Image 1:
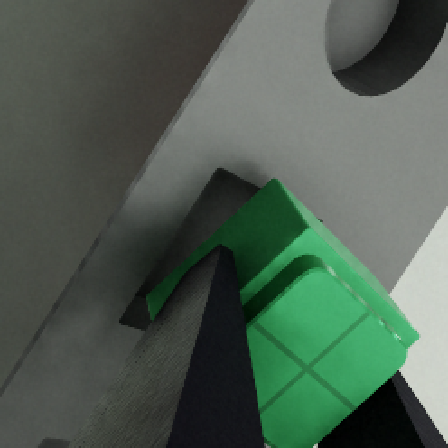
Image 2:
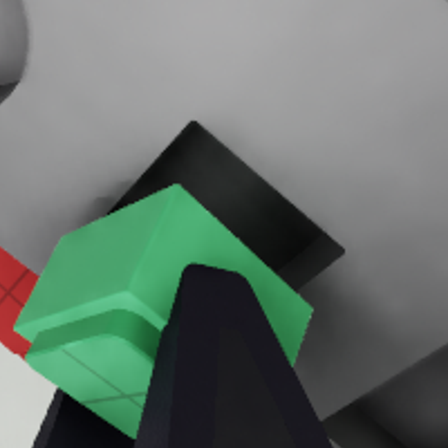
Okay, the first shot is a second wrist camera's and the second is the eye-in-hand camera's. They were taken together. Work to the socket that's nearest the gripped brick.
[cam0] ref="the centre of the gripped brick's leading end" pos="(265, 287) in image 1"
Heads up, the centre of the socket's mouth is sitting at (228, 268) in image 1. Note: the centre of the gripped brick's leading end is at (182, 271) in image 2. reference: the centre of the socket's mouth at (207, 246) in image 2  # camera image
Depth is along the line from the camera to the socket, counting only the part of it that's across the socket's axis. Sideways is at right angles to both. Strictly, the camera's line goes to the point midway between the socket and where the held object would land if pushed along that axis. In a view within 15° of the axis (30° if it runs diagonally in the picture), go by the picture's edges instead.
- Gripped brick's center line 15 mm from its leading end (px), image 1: (289, 335)
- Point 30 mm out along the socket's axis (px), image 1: (325, 364)
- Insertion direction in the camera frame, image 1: [-0.56, -0.38, 0.73]
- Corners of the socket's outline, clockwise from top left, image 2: (192, 118), (347, 251), (219, 351), (81, 242)
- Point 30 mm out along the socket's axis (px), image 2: (162, 356)
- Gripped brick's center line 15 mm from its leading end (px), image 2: (149, 347)
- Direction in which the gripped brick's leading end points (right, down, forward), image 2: [0.36, -0.81, 0.47]
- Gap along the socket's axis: 10.4 mm
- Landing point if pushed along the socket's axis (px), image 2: (197, 238)
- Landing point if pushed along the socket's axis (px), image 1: (234, 258)

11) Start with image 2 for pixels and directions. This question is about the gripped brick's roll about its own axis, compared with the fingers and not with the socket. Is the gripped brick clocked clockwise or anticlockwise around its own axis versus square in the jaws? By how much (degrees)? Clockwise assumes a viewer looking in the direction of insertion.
10.4 degrees clockwise

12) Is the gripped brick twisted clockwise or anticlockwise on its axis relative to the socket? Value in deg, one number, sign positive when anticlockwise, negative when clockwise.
-11.3

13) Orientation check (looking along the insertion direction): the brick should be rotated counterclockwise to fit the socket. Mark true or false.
True

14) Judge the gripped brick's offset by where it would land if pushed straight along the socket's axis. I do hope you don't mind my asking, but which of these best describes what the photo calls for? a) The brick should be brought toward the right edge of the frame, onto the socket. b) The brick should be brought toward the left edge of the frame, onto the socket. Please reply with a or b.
a

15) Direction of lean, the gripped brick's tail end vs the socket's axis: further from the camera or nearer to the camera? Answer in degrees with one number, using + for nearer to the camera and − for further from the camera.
-20.9

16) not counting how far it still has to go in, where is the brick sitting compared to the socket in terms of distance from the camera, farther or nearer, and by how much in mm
nearer, 0.7 mm

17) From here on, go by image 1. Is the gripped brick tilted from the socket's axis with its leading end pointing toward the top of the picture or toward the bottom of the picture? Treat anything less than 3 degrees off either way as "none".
Up
